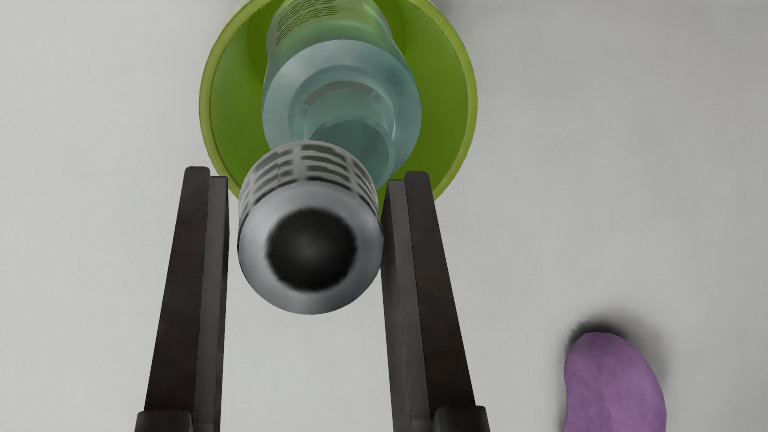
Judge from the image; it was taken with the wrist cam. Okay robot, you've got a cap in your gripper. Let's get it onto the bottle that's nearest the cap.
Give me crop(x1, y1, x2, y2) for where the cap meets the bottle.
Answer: crop(90, 50, 400, 360)
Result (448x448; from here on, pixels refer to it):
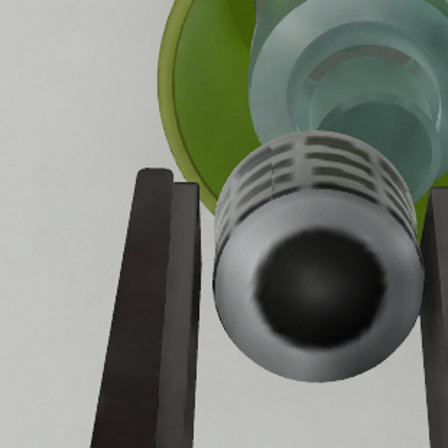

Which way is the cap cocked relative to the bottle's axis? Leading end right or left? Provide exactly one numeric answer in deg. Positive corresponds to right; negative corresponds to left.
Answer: -1

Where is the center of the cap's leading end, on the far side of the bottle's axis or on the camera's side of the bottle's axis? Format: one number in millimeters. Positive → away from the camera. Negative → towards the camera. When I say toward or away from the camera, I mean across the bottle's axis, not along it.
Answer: 0.8

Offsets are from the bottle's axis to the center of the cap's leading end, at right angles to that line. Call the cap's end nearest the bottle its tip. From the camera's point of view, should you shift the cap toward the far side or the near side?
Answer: The near side

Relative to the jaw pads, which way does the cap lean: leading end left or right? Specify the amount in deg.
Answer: right, 1°

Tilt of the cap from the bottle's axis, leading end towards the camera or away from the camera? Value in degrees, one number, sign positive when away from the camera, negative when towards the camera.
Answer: 4

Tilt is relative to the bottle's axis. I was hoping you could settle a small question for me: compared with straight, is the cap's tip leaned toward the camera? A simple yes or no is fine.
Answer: No

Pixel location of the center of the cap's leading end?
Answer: (315, 228)

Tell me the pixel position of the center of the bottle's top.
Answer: (376, 155)

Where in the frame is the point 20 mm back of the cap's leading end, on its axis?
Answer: (319, 280)

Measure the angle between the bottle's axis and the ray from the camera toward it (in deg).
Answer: 20°

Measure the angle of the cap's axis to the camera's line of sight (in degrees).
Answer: 19°

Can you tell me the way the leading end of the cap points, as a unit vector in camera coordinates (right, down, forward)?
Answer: [-0.10, -0.32, 0.94]

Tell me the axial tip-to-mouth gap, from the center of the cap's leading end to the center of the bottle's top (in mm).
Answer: 23.5 mm

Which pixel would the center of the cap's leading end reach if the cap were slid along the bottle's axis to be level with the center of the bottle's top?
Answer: (311, 169)
